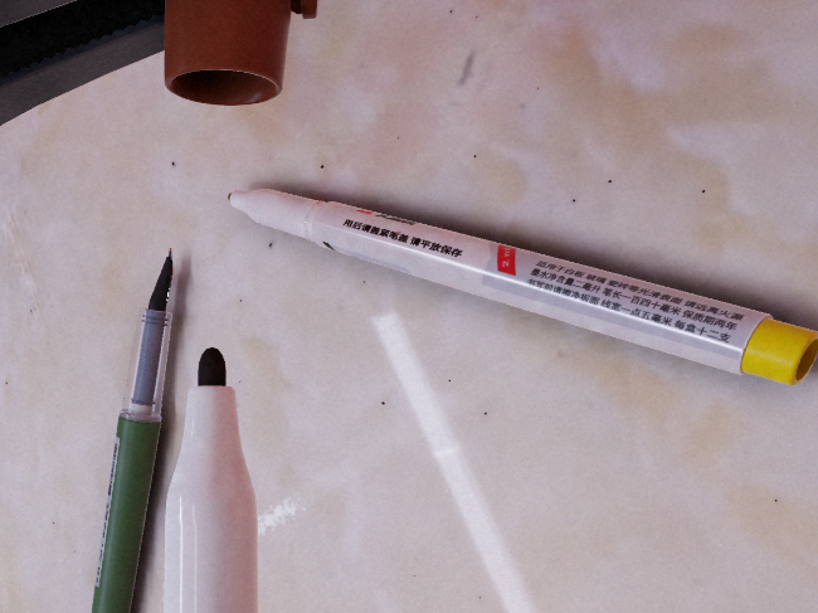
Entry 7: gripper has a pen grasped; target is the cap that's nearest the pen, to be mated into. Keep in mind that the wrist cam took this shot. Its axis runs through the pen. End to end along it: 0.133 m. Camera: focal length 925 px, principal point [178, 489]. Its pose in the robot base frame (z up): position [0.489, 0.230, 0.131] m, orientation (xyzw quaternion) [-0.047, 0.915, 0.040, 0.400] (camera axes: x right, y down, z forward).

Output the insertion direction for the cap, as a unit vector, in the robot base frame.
[0.00, -1.00, 0.00]
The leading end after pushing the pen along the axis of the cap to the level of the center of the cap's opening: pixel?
[228, 68]
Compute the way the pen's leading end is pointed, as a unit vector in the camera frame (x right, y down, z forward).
[0.00, -1.00, -0.08]
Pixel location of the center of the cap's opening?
[223, 88]
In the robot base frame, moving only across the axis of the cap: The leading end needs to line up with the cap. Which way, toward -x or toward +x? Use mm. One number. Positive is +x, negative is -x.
4.0
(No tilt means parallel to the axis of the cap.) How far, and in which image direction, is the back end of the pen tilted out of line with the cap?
3° to the right
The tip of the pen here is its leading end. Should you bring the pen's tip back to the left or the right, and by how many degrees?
The right, 3°
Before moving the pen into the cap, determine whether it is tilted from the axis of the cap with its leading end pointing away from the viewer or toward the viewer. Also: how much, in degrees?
away, 2°
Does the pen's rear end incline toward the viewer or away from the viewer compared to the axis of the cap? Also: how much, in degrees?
toward, 2°
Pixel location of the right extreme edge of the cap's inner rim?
[275, 90]
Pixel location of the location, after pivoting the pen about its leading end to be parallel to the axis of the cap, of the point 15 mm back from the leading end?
[201, 517]
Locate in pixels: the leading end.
[212, 347]
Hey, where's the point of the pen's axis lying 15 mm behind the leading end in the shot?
[211, 518]
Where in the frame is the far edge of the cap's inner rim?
[222, 104]
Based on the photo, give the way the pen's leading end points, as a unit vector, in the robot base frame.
[0.06, -1.00, 0.02]
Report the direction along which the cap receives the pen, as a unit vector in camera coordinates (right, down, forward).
[0.06, -0.99, -0.11]
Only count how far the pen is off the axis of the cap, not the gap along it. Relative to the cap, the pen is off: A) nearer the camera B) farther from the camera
A
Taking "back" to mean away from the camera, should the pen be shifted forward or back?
back
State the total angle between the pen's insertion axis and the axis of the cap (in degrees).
4°
